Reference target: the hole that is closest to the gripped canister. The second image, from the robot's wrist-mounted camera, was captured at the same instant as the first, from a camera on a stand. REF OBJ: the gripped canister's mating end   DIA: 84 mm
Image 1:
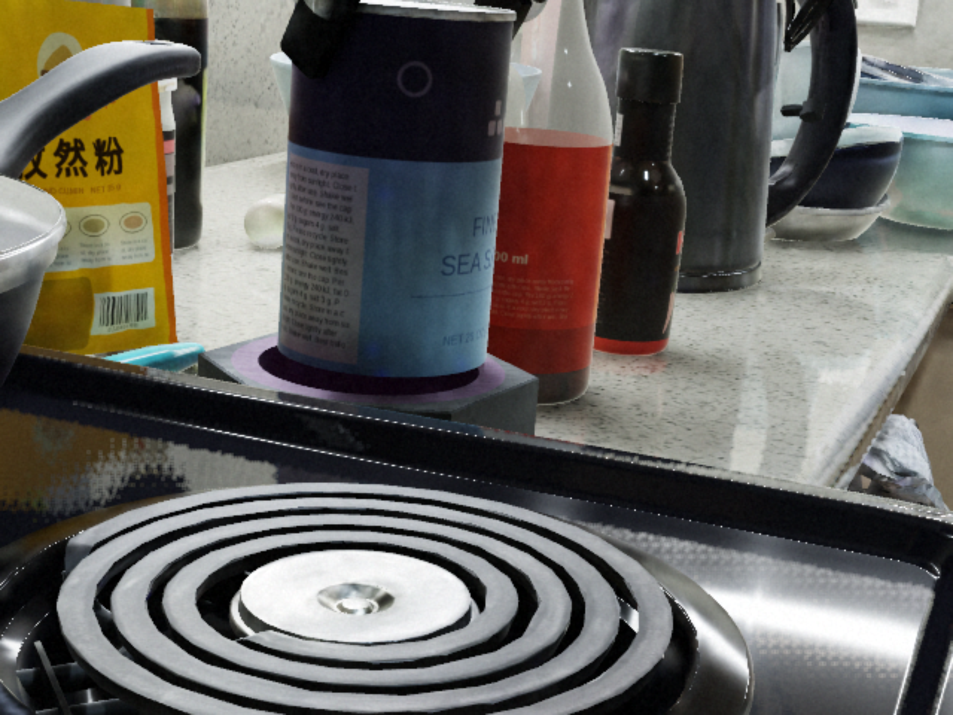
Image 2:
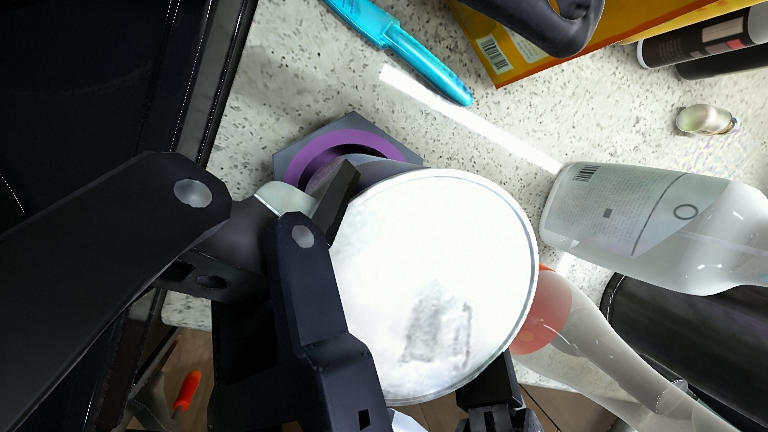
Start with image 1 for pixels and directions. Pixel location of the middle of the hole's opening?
[369, 364]
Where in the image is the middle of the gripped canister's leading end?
[382, 350]
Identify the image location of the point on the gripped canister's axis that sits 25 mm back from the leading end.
[385, 289]
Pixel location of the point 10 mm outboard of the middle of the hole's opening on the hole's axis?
[370, 340]
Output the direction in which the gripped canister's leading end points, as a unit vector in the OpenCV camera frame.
[-0.07, 0.97, 0.24]
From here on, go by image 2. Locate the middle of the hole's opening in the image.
[352, 200]
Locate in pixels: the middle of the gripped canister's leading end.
[356, 207]
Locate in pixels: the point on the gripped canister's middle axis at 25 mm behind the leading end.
[362, 214]
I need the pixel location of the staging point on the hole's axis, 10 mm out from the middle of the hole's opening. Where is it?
[354, 202]
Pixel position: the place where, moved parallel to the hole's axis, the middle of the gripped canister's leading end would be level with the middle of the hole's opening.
[355, 205]
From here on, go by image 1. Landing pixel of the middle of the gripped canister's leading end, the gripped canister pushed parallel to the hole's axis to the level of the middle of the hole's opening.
[381, 364]
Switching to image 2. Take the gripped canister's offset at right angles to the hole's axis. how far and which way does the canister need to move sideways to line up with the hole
2.3 mm left
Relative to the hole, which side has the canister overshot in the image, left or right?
Right
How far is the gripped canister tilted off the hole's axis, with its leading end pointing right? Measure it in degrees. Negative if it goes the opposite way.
-1
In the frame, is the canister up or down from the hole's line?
It's down from the line in the frame.
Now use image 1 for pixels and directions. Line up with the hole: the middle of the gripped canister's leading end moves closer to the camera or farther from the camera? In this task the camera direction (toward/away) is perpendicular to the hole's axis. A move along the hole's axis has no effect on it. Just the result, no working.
closer
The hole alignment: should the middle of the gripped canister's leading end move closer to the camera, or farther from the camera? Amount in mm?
2.2 mm closer
